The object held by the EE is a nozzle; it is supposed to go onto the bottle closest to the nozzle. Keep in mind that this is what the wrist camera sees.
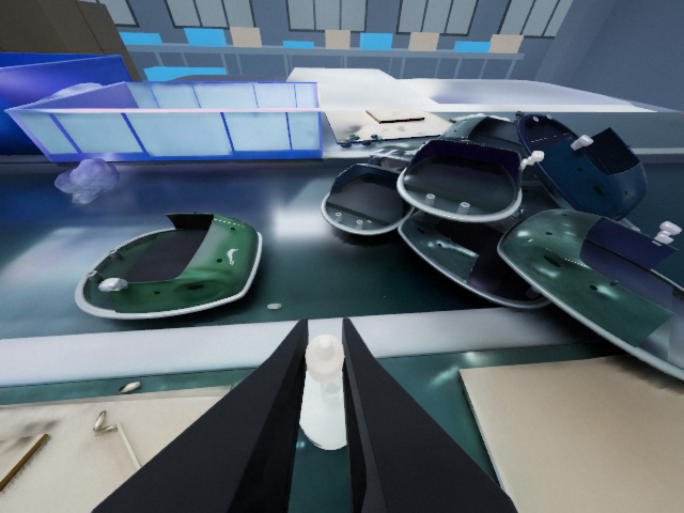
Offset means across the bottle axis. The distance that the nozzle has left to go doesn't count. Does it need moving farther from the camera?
No.

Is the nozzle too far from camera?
Yes

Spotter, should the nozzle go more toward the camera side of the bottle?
Yes

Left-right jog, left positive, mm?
-2.7 mm

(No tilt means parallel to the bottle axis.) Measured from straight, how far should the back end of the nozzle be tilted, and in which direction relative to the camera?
7°, away from the camera

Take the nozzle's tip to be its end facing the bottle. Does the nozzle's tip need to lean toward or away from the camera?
It needs to lean toward the camera.
